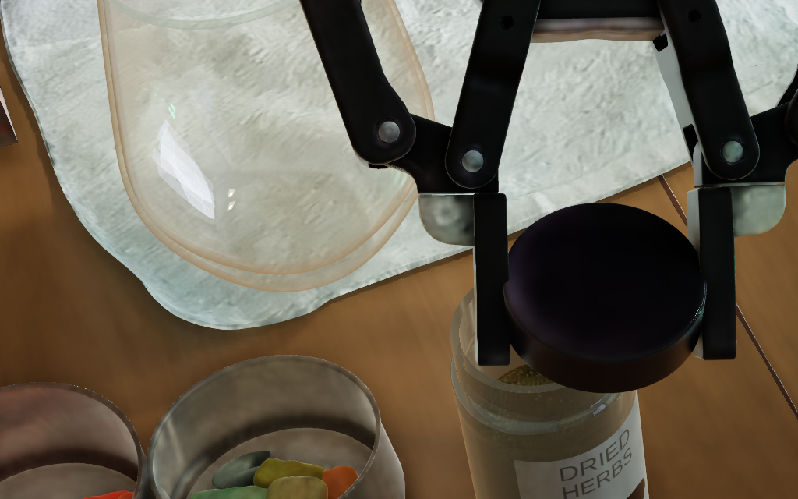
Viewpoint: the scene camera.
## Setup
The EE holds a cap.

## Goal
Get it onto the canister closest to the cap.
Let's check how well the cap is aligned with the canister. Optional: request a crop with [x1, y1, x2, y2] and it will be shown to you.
[308, 9, 798, 499]
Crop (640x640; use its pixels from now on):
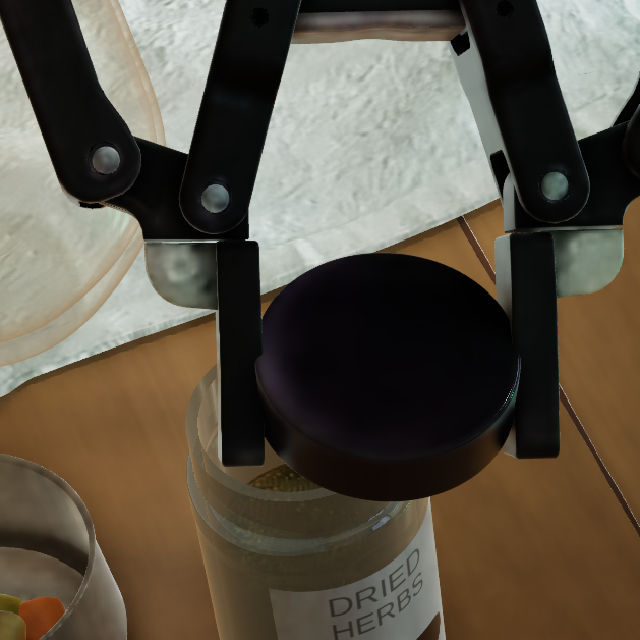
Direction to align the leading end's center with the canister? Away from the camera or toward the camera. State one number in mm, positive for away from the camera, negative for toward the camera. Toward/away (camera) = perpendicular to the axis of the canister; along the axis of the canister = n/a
3.2
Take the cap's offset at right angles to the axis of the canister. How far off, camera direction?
3.2 mm too close to the camera.
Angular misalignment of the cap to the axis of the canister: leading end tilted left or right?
Left
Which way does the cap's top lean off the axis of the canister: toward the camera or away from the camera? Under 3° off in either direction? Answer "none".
Toward
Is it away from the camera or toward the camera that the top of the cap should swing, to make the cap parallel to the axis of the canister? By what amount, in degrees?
Away, 5°
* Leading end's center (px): (383, 396)
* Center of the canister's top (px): (296, 414)
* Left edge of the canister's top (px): (184, 429)
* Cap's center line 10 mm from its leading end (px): (386, 359)
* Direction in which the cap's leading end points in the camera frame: [0.02, 0.63, 0.77]
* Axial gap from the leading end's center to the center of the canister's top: 5.3 mm
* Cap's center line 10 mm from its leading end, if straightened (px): (378, 356)
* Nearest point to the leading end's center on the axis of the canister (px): (293, 394)
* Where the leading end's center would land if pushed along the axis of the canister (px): (386, 416)
